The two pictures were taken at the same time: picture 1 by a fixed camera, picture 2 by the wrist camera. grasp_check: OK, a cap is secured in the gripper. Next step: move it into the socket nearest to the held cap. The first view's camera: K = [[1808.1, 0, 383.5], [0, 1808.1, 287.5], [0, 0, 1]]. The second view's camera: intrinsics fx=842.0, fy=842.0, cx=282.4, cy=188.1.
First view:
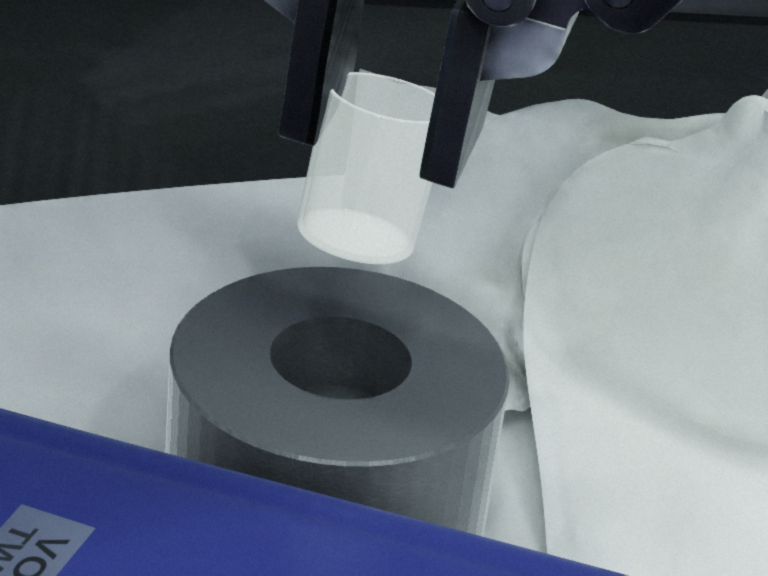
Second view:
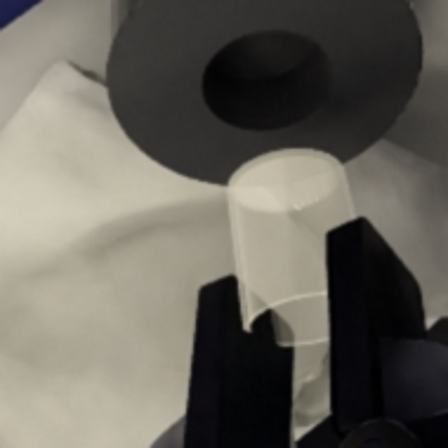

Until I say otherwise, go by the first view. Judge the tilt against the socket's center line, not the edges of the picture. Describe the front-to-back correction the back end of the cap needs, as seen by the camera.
Leaning toward the camera
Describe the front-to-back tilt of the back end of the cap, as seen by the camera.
Leaning away from the camera
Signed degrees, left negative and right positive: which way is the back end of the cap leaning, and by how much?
+7°
